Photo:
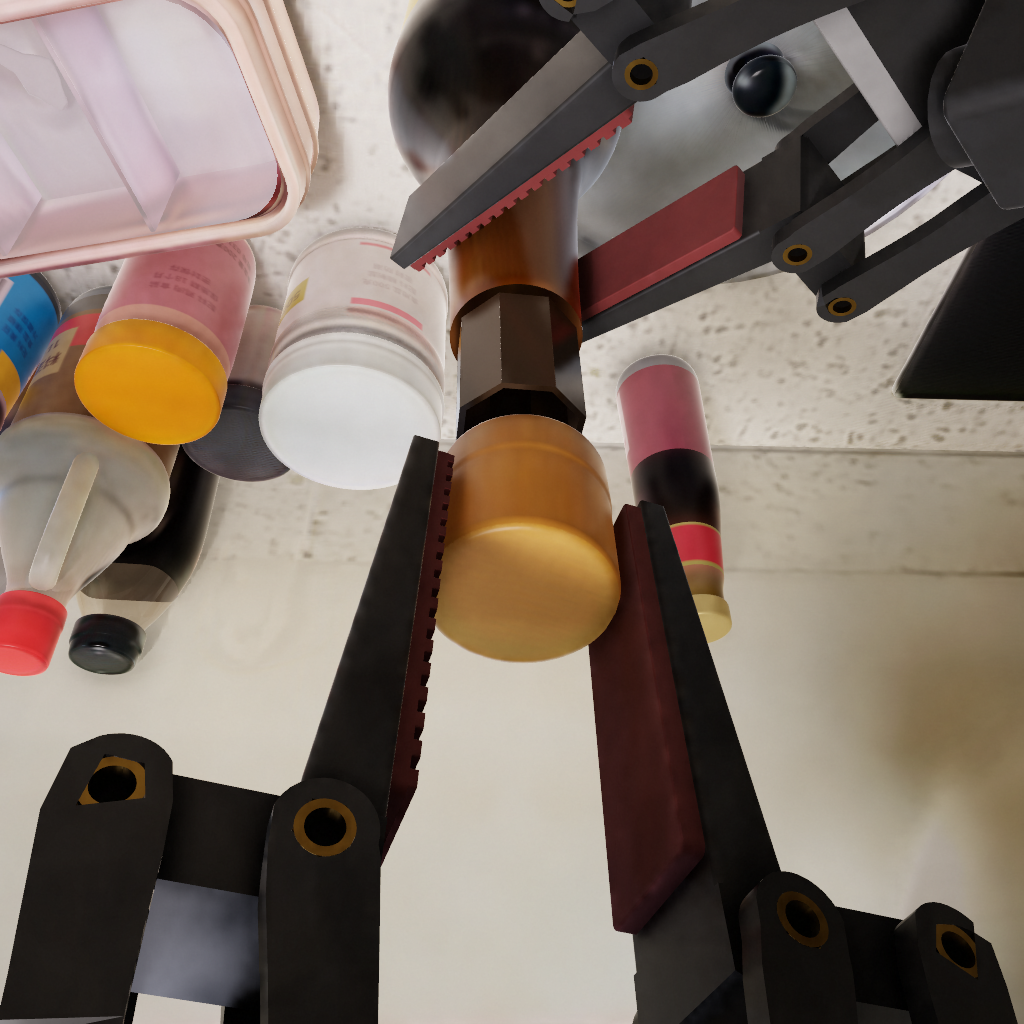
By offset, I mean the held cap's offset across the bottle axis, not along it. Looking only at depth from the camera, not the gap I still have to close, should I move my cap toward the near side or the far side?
Toward the far side.
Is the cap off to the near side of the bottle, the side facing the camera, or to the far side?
near
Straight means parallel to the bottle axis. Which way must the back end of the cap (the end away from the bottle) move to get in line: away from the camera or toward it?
Away from the camera
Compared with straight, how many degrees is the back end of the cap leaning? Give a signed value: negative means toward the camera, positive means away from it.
-13°
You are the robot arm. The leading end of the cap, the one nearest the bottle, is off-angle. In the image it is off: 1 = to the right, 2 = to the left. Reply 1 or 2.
1
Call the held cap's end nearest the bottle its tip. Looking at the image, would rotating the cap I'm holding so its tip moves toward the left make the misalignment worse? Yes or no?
No
